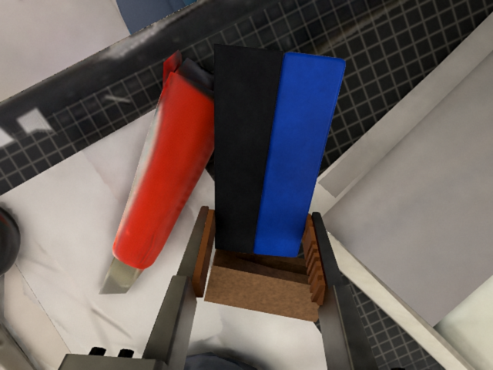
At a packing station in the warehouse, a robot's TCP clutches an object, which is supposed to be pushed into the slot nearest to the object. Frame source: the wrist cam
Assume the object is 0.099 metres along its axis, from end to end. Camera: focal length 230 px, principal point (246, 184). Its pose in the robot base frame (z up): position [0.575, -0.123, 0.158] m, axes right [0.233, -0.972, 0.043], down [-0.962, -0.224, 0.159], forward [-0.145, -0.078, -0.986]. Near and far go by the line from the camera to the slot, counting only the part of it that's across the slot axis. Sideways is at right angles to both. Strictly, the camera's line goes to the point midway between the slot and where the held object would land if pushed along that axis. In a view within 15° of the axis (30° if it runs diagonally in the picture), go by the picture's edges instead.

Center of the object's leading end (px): (255, 252)
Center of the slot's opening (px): (276, 264)
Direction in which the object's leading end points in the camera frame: [-0.09, 0.87, 0.49]
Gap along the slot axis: 5 mm
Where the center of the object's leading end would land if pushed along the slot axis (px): (253, 257)
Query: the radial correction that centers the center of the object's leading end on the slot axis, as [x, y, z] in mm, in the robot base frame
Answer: [-0.5, -13.7, 1.3]
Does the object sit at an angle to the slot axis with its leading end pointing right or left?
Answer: Right
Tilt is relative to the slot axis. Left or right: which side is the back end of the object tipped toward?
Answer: Left
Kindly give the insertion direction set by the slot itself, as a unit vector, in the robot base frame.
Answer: [-0.93, 0.00, -0.37]
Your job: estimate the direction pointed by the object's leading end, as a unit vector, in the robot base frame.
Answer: [-0.93, -0.15, -0.35]
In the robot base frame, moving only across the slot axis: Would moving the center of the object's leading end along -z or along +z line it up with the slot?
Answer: +z
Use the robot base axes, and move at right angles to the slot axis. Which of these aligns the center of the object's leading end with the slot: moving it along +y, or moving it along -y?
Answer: -y
